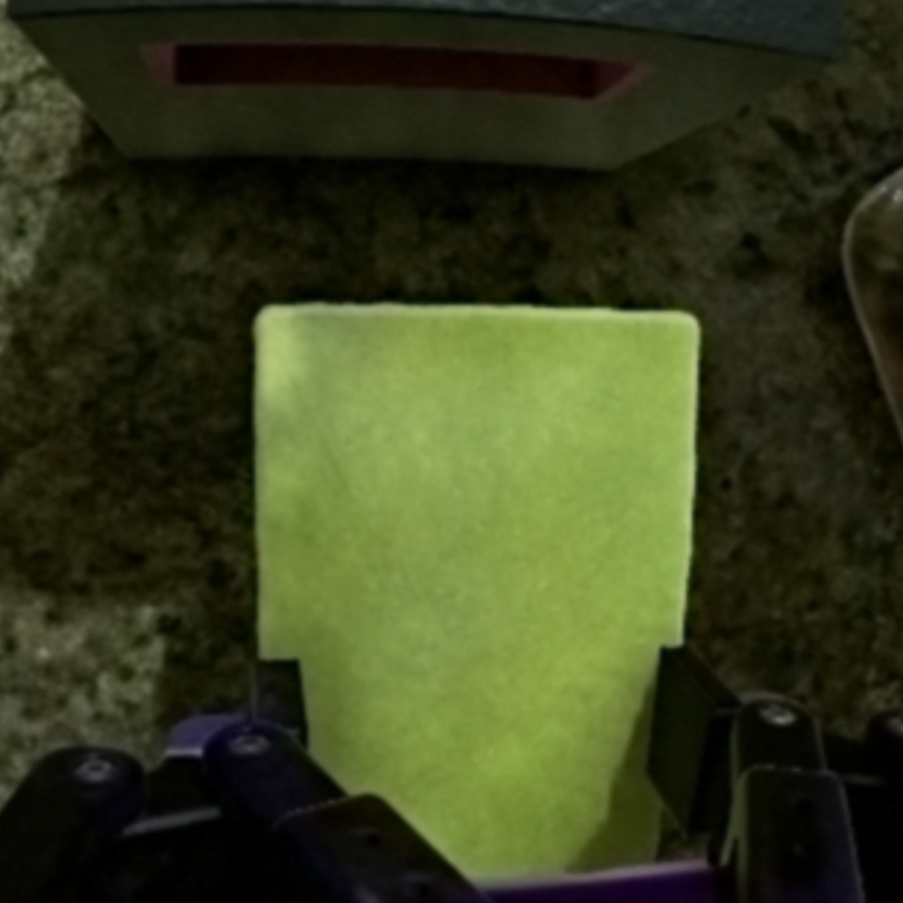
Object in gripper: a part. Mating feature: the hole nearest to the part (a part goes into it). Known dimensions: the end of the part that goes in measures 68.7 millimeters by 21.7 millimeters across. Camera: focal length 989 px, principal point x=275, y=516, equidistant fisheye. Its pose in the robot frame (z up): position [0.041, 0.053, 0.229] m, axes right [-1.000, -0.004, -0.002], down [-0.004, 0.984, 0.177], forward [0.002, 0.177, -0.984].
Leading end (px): x=474, y=305
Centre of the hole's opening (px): x=397, y=67
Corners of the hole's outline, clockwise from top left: x=157, y=44, x=641, y=64, x=593, y=99, x=174, y=85
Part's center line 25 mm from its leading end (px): x=473, y=465
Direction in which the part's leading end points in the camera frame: [-0.01, -0.98, -0.18]
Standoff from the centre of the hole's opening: 37.2 mm
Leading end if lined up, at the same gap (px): x=397, y=303
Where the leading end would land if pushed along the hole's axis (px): x=473, y=74
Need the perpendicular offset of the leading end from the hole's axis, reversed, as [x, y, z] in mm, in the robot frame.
[12.3, 0.0, 1.7]
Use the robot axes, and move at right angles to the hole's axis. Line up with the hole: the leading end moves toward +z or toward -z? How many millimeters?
1.7 mm +z
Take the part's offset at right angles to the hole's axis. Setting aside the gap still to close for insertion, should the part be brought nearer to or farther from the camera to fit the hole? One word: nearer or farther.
nearer
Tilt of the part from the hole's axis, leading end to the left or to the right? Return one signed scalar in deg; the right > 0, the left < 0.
-0.8
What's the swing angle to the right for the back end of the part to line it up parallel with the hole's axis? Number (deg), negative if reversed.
-0.8
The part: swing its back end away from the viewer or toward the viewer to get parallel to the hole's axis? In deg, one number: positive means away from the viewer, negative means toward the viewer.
-0.4
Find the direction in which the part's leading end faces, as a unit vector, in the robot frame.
[0.02, -1.00, 0.00]
